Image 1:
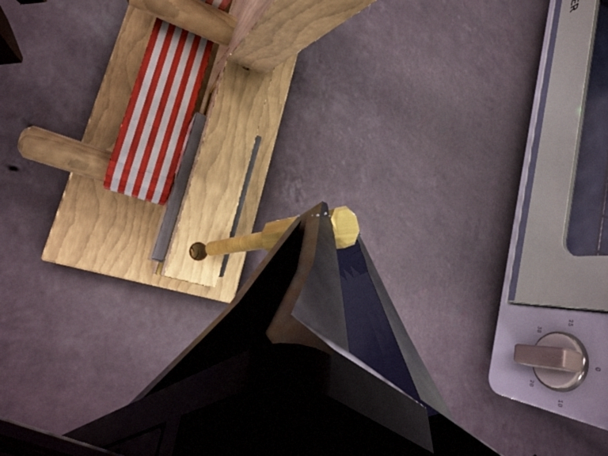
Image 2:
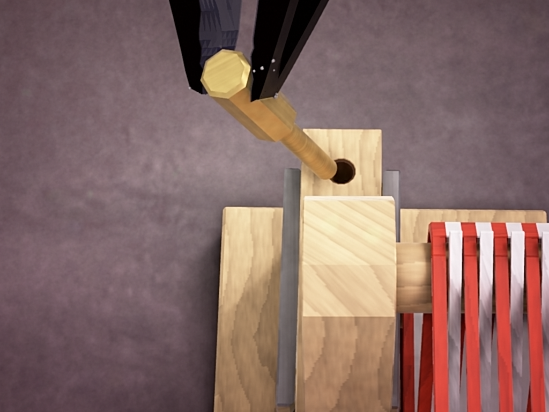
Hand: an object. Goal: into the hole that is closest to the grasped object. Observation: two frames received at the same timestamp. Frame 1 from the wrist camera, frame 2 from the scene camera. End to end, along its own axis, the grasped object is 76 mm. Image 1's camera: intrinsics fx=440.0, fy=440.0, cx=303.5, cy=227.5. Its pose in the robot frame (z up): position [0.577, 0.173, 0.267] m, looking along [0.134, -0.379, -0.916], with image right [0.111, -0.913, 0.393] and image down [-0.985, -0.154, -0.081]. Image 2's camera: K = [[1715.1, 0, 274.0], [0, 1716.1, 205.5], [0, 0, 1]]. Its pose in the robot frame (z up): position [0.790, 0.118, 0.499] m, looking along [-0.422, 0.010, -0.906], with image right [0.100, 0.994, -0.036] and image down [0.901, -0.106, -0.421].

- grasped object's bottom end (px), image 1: [210, 249]
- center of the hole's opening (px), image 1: [198, 251]
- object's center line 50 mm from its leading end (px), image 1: [288, 236]
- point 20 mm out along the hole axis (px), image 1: [208, 249]
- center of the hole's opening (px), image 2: [341, 171]
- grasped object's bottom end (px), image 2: [327, 170]
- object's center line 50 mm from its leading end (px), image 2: [263, 109]
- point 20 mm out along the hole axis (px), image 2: [341, 137]
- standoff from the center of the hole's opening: 4.1 mm
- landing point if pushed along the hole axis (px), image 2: [328, 177]
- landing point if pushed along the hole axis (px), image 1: [208, 249]

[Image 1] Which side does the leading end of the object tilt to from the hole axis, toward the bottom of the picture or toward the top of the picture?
down

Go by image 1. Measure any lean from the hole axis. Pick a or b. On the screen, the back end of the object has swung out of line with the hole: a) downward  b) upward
b

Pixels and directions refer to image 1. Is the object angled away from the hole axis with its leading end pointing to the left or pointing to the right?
left

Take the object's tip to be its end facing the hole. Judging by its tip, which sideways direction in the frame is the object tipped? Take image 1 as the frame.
Left

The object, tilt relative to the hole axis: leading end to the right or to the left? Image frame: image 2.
right

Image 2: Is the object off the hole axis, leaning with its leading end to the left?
no

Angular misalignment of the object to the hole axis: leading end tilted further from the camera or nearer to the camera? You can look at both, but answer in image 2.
further

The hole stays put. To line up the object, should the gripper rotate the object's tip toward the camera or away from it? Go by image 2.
Rotate the tip 8° toward the camera.
